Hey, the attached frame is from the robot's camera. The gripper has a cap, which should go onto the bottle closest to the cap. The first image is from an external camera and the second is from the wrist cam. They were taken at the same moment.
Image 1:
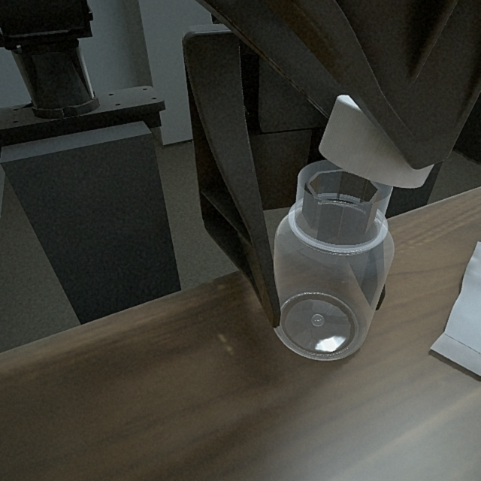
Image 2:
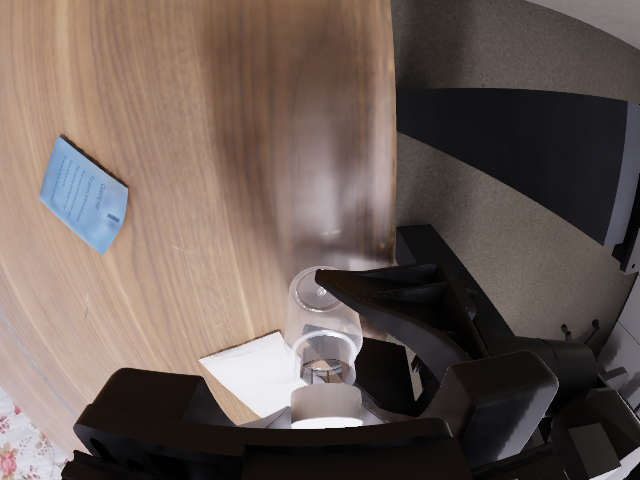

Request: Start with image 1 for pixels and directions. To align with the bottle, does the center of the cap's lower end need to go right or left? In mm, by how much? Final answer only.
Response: left, 7 mm
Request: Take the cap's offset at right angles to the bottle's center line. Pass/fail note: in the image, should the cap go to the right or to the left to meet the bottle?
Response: To the left
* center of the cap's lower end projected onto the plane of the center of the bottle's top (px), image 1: (365, 180)
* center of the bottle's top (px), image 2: (324, 374)
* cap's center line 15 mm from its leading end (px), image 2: (326, 421)
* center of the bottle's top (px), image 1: (343, 186)
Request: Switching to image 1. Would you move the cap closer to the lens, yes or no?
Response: Yes
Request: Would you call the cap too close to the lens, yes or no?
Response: No
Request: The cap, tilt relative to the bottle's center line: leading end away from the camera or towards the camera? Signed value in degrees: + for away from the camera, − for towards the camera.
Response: -11
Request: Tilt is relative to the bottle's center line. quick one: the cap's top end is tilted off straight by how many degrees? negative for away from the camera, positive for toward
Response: -11°
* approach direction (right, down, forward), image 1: [0.02, 0.77, 0.64]
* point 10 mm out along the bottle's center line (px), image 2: (325, 389)
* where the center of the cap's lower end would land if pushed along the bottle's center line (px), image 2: (325, 386)
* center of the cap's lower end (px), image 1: (369, 163)
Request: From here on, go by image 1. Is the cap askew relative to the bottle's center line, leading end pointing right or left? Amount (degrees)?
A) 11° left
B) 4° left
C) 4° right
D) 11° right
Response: A
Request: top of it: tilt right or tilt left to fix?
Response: left
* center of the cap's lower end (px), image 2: (325, 395)
